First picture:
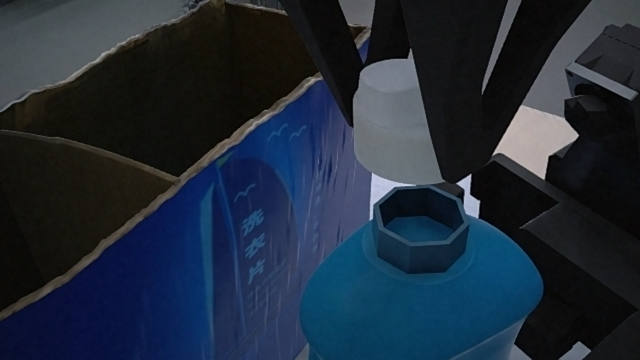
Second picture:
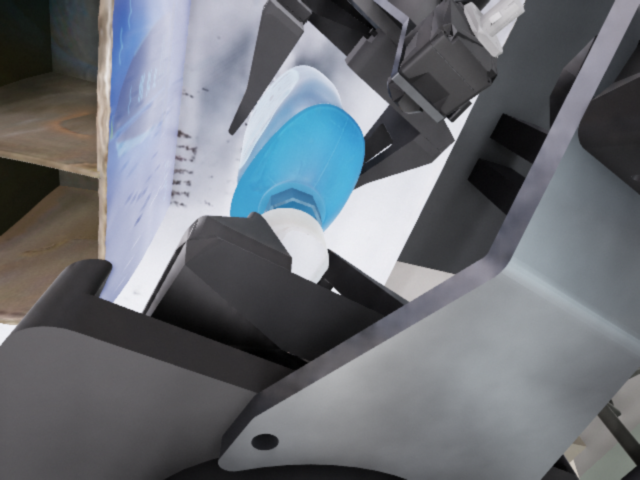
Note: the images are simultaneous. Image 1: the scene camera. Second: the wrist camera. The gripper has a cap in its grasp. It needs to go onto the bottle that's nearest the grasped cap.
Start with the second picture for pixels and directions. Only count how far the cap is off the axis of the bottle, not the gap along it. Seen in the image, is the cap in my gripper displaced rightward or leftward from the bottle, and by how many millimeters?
Leftward, 3.6 mm
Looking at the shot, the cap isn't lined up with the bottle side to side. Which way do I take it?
Right
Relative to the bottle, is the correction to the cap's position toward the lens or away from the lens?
Away from the lens
